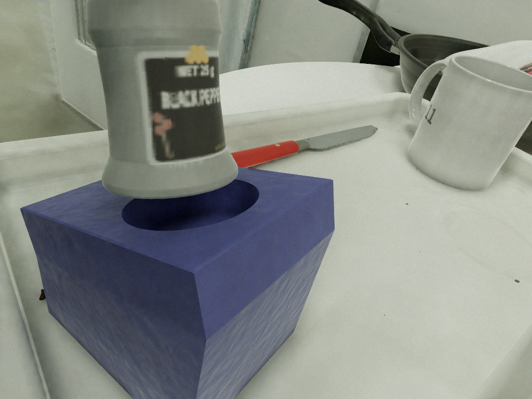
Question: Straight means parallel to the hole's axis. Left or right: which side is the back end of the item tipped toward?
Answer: Right
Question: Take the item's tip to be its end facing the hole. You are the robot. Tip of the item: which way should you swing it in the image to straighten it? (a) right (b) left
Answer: a
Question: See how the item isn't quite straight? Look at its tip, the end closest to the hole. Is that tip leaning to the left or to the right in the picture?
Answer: Left
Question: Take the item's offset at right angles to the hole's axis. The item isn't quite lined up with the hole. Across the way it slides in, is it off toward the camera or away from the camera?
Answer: toward
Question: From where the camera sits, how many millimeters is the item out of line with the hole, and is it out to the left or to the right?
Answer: 5.1 mm, to the left
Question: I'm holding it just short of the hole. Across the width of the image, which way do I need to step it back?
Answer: To the right.
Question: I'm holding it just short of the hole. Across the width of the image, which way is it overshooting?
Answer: To the left.
